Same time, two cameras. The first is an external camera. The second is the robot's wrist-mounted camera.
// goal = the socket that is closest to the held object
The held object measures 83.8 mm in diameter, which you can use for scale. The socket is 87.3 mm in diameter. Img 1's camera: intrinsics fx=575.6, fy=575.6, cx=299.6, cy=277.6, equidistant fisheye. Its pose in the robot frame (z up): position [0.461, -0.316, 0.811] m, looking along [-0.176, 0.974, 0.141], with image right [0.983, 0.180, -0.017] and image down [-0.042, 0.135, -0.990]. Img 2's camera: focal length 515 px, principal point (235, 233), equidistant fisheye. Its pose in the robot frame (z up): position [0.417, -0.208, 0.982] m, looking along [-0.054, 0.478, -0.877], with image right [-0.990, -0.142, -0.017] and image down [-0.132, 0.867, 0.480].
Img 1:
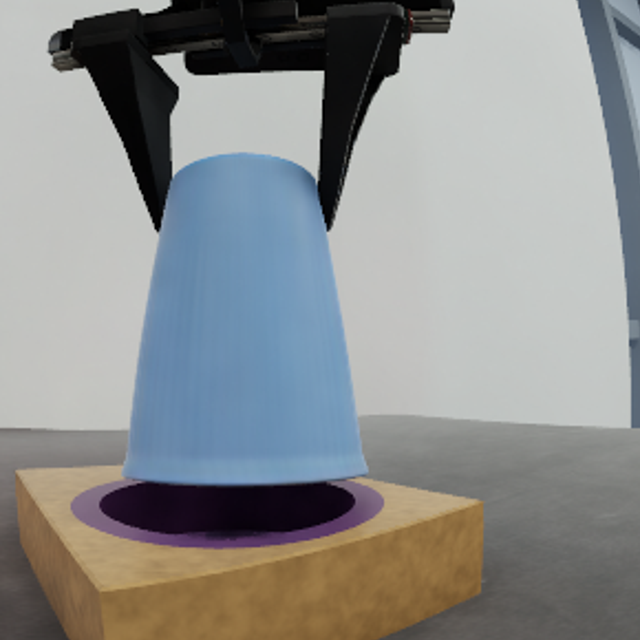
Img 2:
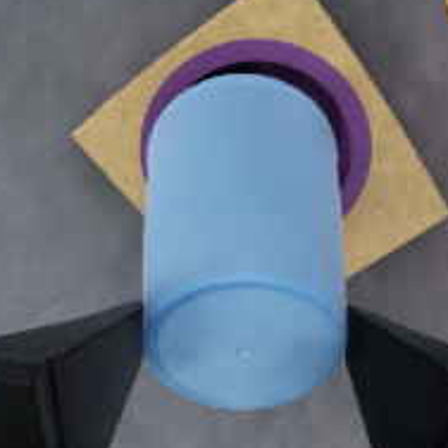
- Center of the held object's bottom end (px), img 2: (242, 163)
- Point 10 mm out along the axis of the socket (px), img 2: (256, 163)
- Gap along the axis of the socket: 7.9 mm
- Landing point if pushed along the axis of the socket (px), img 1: (245, 499)
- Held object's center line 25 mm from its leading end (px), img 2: (242, 193)
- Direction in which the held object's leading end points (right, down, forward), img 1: [0.02, 0.96, -0.27]
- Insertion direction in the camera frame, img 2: [0.02, -0.48, 0.88]
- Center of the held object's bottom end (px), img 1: (244, 477)
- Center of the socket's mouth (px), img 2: (256, 156)
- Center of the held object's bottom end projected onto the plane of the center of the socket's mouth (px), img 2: (242, 157)
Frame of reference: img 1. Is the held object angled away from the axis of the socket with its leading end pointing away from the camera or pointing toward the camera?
Toward
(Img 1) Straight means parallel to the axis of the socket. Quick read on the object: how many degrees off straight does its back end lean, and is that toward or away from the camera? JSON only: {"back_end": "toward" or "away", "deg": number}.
{"back_end": "away", "deg": 8}
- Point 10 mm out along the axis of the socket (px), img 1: (226, 471)
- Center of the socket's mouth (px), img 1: (227, 499)
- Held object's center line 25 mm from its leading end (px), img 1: (243, 405)
